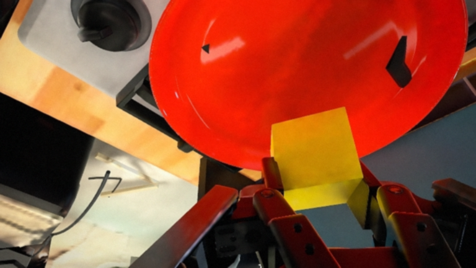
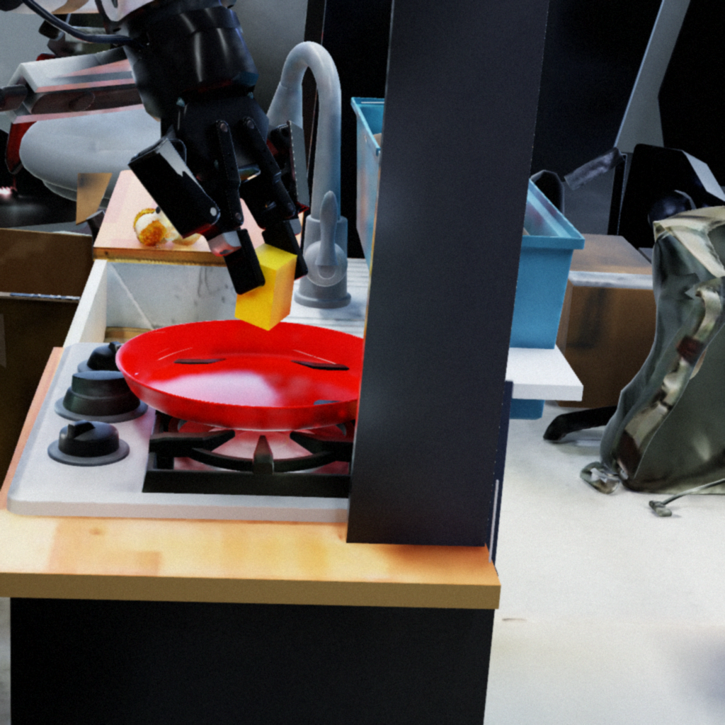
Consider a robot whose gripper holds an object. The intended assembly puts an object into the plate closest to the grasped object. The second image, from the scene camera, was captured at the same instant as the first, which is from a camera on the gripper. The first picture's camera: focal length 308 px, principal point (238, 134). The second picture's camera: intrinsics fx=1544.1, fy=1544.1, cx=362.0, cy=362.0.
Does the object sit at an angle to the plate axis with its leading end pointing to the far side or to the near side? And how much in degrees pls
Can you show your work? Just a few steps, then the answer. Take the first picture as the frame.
If it were straight, the object would be seen about 50° from end-on
It's seen about 56° from end-on
Its tail end leans 56 - 50 = 6° to the far side, so its leading end points to the near side
Final answer: 6° to the near side

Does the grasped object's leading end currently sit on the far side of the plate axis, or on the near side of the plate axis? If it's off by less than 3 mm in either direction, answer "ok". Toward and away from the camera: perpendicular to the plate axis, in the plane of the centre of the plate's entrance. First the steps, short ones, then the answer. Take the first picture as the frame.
The first picture: leading end at (303, 131), plate at (299, 92)
The second picture: leading end at (262, 315), plate at (259, 359)
Let g be the gap along the axis, d the offset away from the first picture's camera, and s the offset to the right in the first picture
s ≈ -1.4 mm
In the first picture it looks 21.8 mm out along the axis: 0.69 g + 0.73 d = 21.8
In the second picture it looks 28.1 mm out along the axis: 0.95 g - 0.14 d + 0.27 s = 28.1
Solving: g = 30.2 mm, d = 1.3 mm
Final answer: ok
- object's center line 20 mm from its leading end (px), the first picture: (308, 162)
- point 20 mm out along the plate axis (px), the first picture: (303, 115)
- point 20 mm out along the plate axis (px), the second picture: (260, 330)
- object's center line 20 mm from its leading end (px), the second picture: (266, 286)
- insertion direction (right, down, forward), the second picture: [-0.06, 0.95, 0.30]
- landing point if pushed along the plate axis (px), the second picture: (260, 360)
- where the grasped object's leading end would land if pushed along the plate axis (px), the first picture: (297, 94)

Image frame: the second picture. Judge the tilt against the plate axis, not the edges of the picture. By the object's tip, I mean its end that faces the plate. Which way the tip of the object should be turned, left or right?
It should be turned to the right.

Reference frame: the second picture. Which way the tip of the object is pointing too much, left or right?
It points too much to the left.
